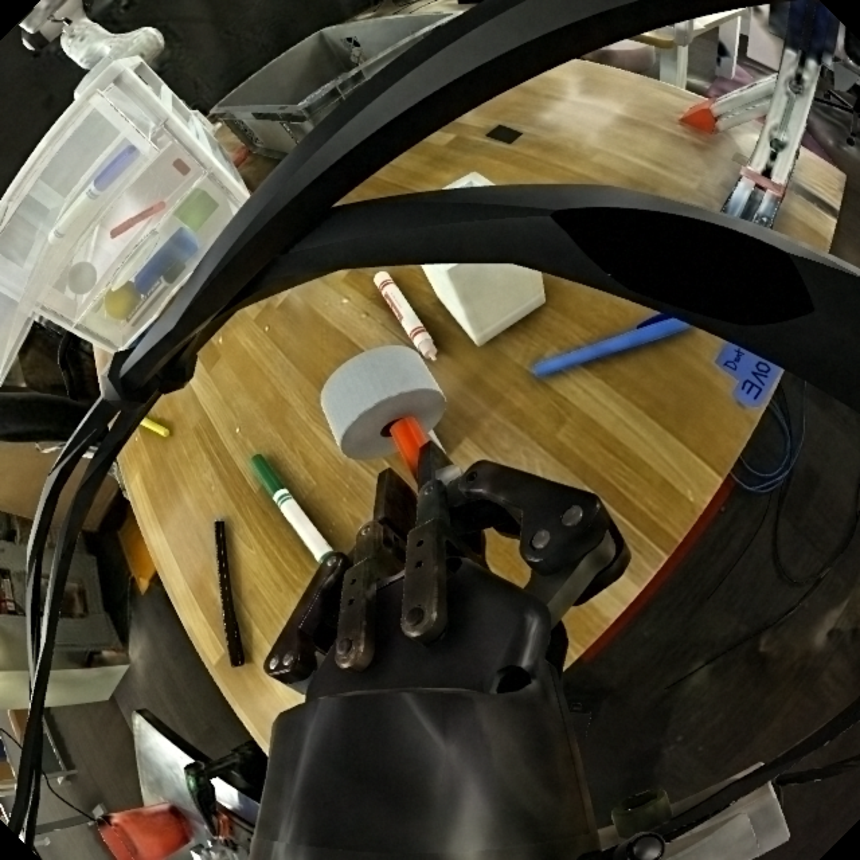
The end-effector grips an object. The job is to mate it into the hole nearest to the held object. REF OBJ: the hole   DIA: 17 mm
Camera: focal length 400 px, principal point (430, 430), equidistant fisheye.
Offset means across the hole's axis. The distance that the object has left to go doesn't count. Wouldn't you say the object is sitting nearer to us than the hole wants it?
Yes
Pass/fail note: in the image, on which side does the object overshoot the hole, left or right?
Right
